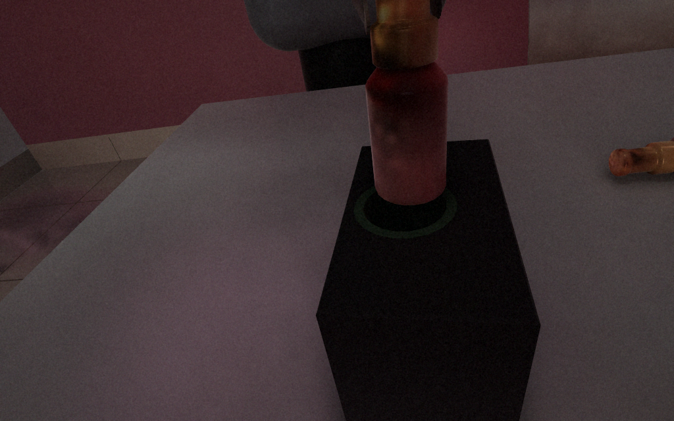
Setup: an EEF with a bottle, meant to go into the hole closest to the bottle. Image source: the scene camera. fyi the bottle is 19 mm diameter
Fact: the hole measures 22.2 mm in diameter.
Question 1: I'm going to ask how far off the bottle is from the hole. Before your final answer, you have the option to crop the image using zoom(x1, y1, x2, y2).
zoom(180, 0, 580, 400)
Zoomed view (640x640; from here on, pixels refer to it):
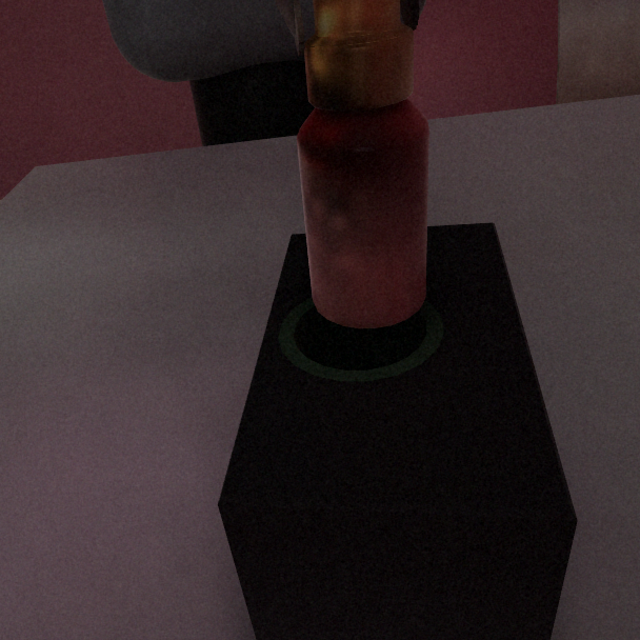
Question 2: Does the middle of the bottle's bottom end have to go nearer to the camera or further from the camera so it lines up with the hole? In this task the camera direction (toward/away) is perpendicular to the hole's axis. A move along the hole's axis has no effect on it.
nearer
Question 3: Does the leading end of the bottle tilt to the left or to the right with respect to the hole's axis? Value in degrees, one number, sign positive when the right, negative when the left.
-0.9
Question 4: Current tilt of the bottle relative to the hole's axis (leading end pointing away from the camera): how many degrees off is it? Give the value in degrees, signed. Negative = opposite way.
-1.7
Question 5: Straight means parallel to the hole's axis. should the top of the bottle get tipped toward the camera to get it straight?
yes
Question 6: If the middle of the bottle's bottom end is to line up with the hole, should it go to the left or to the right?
left
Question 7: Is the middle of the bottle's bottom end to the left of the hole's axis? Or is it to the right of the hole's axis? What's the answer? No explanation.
right
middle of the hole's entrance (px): x=359, y=328
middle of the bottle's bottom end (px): x=368, y=304
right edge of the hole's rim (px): x=427, y=324
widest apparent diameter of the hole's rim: 133 px
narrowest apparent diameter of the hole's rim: 77 px
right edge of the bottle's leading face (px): x=424, y=301
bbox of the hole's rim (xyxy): [293, 292, 426, 370]
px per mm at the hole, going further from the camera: 3.4
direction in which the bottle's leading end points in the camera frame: [0.14, 0.82, 0.55]
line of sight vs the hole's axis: 54.4°
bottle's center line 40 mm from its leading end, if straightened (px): x=354, y=58
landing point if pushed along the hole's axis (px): x=369, y=313
